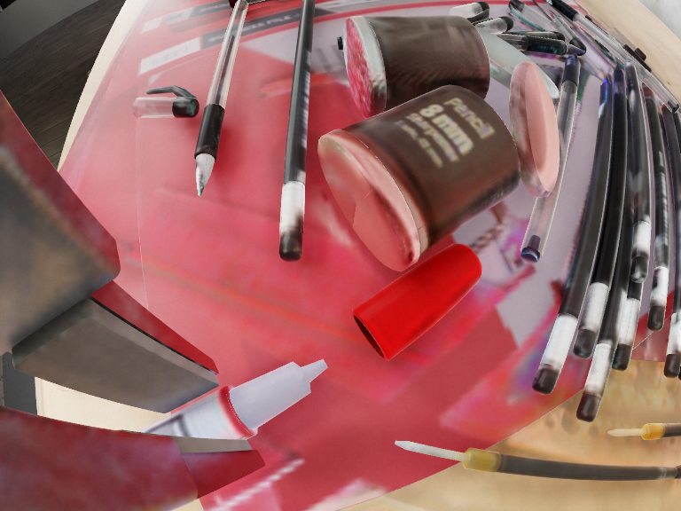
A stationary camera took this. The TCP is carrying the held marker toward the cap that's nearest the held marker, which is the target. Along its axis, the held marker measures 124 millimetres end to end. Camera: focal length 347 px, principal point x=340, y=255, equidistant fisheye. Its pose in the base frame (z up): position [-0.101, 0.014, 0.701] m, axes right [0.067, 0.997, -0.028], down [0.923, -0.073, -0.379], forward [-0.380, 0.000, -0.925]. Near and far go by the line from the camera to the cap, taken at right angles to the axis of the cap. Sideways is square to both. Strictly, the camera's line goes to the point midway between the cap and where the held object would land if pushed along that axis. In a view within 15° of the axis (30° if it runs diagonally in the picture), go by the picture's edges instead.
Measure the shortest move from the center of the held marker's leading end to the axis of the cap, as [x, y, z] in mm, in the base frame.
[0.4, 0.3, -1.9]
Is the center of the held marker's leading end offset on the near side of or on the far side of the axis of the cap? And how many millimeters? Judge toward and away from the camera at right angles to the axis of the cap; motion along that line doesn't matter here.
Hard to tell from this view: somewhere between 7 mm to the near side and 3 mm to the far side. I'd look again from closer, or from another side.
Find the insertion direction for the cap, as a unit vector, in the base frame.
[-0.51, 0.86, 0.02]
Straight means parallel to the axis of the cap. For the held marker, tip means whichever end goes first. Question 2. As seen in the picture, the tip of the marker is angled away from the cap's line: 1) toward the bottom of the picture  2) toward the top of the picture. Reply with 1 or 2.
1
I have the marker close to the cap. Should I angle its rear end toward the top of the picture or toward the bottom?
Bottom
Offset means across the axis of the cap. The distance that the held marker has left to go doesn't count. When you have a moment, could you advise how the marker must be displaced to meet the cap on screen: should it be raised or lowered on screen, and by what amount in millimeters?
Lowered, 1 mm
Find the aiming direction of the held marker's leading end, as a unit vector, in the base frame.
[-0.45, 0.89, 0.00]
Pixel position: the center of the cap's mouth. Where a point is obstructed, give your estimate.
x=368, y=336
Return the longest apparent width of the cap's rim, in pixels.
53 px
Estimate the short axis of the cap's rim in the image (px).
6 px
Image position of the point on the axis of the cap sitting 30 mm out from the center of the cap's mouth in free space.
x=271, y=401
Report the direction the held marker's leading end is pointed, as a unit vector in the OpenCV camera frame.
[0.86, -0.48, 0.17]
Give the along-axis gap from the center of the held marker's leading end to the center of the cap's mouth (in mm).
13 mm
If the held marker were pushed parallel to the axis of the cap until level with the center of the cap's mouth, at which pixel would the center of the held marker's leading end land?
x=367, y=334
